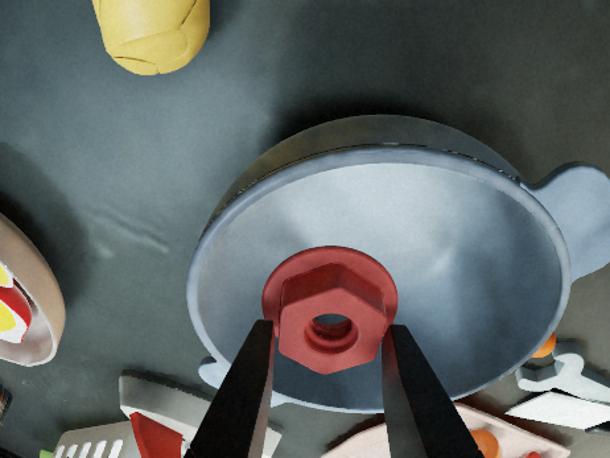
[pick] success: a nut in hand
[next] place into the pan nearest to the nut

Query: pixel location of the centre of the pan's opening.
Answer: (381, 327)
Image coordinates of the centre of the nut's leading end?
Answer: (329, 303)
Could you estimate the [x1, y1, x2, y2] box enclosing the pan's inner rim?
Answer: [198, 163, 559, 410]
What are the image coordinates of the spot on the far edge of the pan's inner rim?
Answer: (377, 410)
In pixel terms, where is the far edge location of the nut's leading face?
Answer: (334, 351)
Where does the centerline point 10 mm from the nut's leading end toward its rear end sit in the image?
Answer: (330, 328)
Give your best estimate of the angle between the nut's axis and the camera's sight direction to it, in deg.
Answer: 37 degrees
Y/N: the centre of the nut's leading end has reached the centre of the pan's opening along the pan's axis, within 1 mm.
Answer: No
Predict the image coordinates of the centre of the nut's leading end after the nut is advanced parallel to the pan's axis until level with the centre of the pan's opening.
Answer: (330, 279)
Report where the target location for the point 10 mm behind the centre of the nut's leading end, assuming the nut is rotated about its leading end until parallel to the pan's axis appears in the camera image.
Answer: (328, 334)
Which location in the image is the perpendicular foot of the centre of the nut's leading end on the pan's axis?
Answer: (382, 350)
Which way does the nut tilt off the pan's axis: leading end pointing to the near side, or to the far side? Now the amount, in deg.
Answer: Far side, 11 degrees
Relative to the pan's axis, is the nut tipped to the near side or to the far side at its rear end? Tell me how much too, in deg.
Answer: Near side, 11 degrees
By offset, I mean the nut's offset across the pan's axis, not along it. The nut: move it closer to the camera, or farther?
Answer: Farther
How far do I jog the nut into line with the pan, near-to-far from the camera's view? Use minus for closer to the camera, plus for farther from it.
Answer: +21.6 mm
